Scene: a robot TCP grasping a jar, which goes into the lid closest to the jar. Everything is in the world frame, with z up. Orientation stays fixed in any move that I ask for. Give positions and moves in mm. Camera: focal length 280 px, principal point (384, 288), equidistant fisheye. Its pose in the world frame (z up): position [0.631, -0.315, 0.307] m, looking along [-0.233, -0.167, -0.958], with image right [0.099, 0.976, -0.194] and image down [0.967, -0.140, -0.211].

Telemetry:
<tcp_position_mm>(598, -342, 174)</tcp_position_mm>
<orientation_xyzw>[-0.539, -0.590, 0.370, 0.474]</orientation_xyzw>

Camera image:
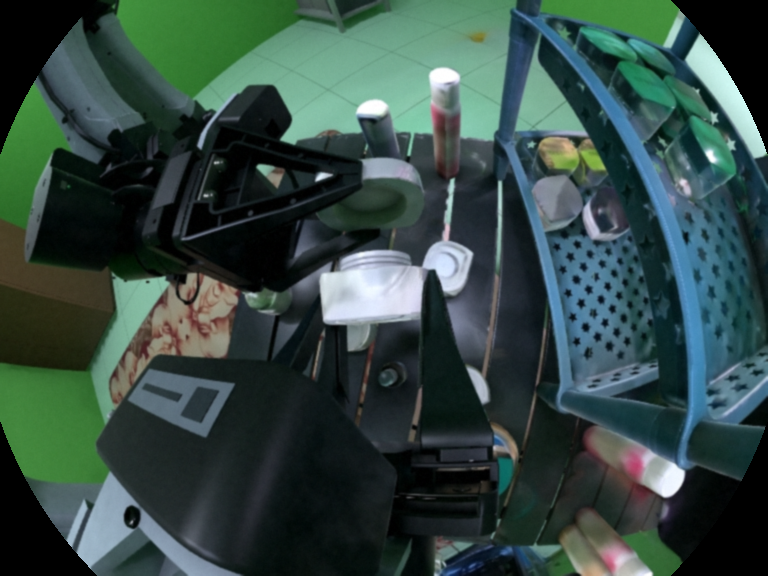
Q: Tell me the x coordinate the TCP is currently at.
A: 598
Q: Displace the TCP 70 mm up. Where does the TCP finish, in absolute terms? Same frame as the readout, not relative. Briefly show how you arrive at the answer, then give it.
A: Now at (598, -342, 174)
Move by (0, 0, 70)
x: 598 + 0 = 598
y: -342 + 0 = -342
z: 174 + 70 = 244
Answer: (598, -342, 244)
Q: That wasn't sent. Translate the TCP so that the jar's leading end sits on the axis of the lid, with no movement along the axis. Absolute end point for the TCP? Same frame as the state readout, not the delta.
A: (598, -340, 185)
